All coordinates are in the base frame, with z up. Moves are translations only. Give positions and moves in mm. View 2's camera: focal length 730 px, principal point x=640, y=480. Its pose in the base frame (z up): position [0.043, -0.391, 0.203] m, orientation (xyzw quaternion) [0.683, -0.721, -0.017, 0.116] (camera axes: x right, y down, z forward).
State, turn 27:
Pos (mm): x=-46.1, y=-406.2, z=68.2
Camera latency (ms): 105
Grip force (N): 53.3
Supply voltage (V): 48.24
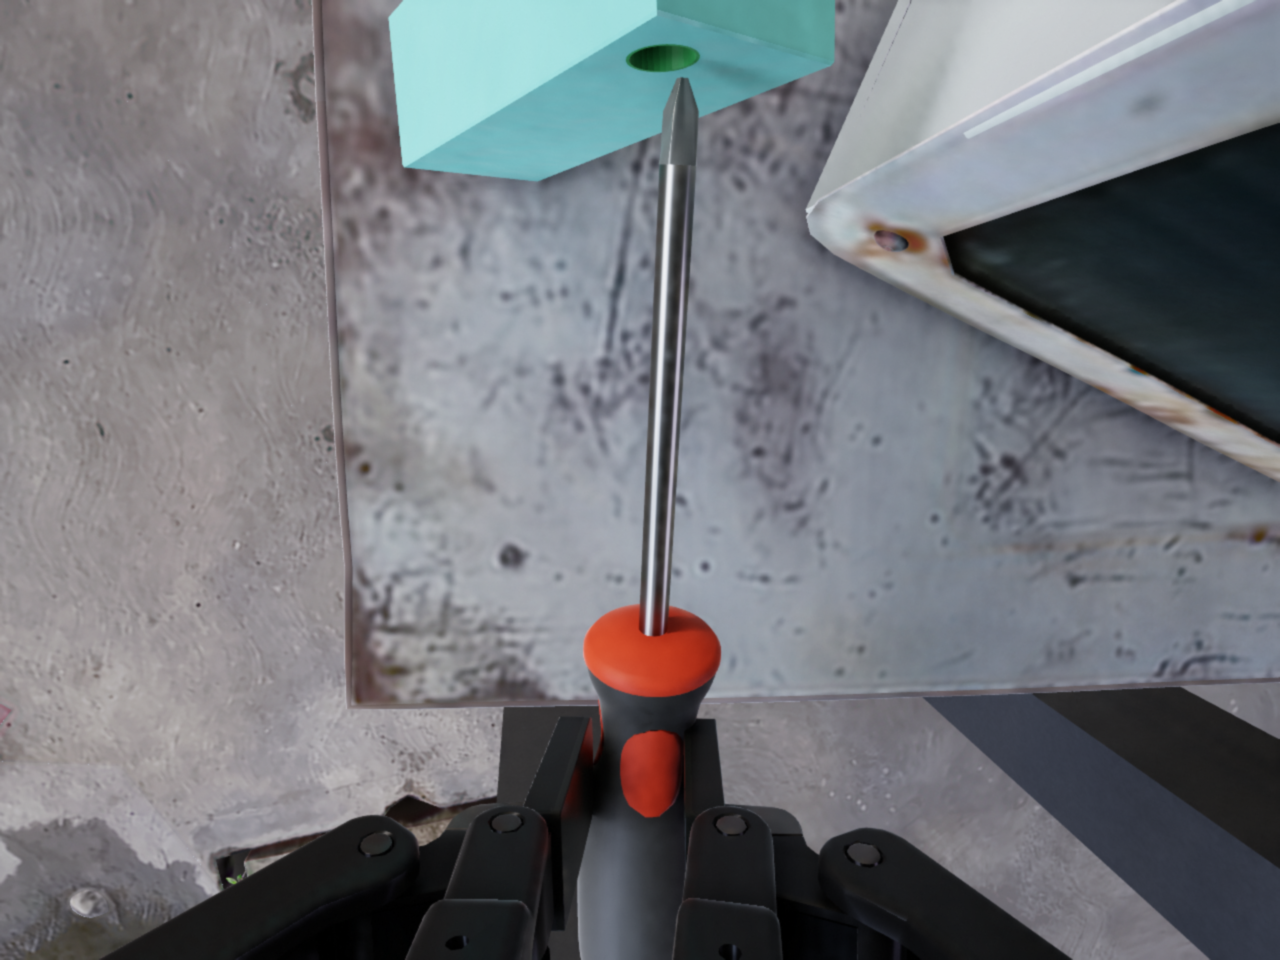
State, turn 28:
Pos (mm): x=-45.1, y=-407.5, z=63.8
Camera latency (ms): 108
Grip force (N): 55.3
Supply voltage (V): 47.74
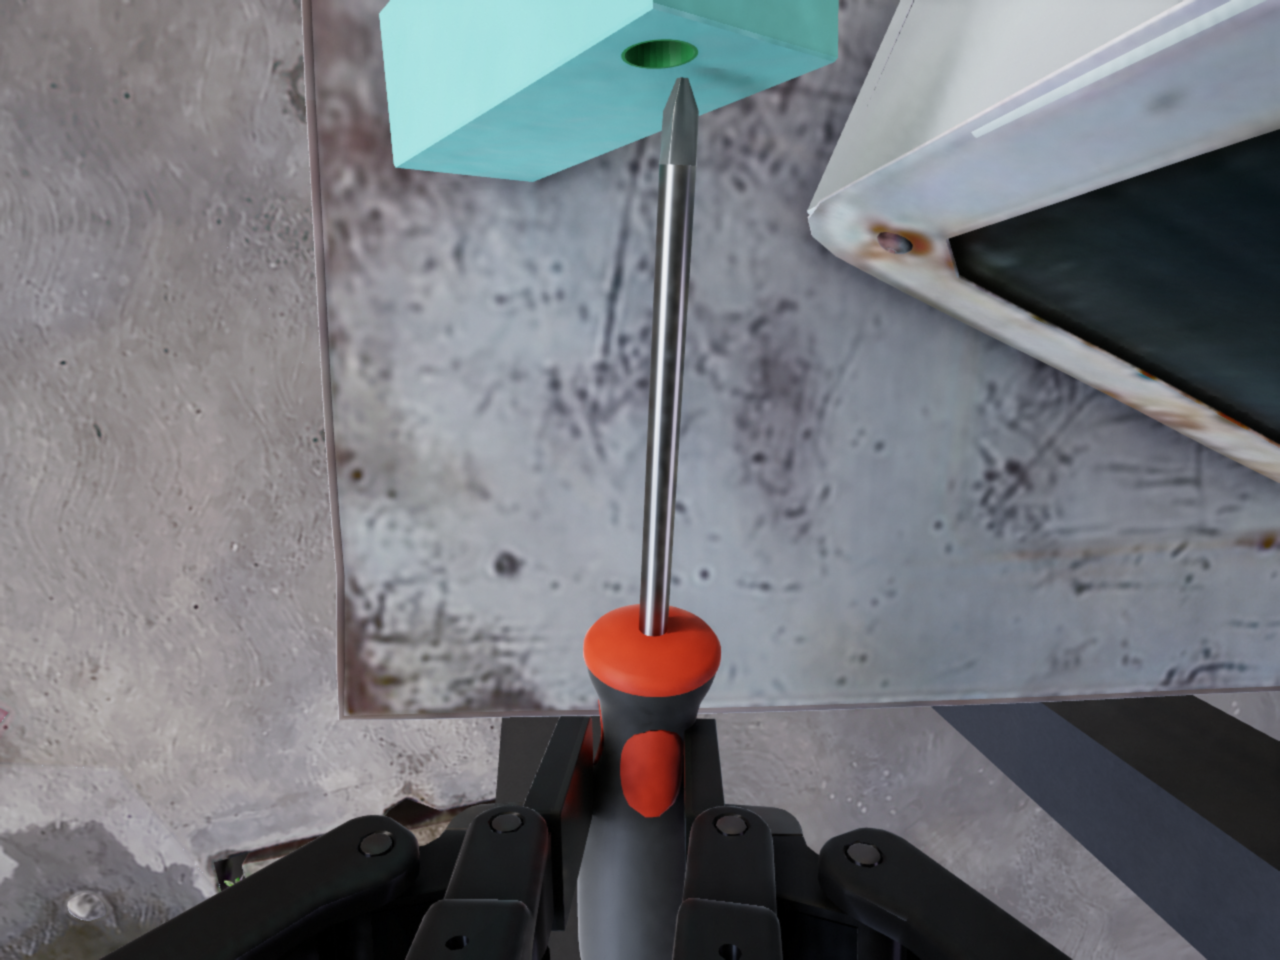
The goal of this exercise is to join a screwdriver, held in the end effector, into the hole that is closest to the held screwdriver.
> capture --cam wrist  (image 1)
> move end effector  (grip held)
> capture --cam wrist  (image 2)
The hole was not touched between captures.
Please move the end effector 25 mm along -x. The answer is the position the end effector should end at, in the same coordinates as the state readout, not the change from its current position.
x=-70.1, y=-407.5, z=63.8
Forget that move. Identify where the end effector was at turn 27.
x=-46.1, y=-406.2, z=68.2
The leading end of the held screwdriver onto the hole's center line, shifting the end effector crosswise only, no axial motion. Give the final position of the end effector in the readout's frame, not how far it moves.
x=-45.1, y=-403.7, z=66.2
